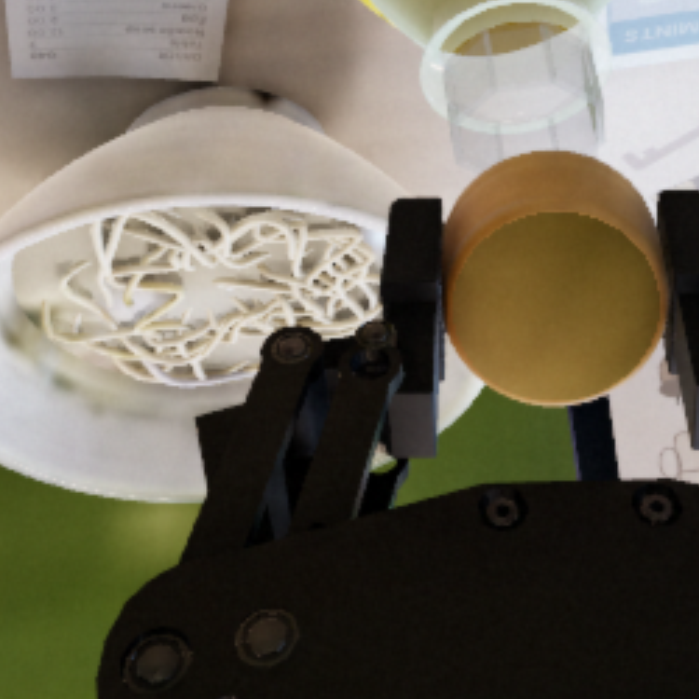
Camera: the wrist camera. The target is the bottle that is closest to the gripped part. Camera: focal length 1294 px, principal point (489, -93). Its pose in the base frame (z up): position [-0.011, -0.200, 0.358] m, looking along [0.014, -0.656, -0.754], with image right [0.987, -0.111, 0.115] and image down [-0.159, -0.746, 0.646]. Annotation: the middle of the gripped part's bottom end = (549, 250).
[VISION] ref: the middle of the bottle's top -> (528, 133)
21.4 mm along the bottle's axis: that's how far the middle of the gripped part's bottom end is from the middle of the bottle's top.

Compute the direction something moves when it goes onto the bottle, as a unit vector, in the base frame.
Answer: [0.00, 0.00, -1.00]
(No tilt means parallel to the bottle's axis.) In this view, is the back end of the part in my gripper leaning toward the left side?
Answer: Yes
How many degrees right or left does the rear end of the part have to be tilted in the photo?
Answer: 1.7° right.
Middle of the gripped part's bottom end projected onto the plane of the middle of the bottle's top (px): (529, 135)
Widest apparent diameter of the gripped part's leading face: 218 px
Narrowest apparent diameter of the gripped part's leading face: 200 px
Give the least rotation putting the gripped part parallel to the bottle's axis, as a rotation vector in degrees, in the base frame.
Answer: [29, 2, 0]
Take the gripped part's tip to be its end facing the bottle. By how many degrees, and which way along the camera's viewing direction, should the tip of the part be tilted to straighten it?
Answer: 29.1° toward the camera
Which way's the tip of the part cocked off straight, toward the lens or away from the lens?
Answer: Away
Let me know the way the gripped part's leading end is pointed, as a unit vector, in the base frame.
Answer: [0.04, -0.49, -0.87]
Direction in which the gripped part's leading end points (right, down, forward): [-0.01, -0.21, 0.98]
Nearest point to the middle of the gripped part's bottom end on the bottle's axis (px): (549, 249)
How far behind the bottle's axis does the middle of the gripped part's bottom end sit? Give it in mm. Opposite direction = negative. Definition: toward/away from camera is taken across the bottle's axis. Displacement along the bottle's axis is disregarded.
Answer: 0
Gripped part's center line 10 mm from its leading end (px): (553, 284)
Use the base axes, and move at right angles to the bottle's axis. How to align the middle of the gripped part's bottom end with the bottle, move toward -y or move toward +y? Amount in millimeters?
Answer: 0 mm
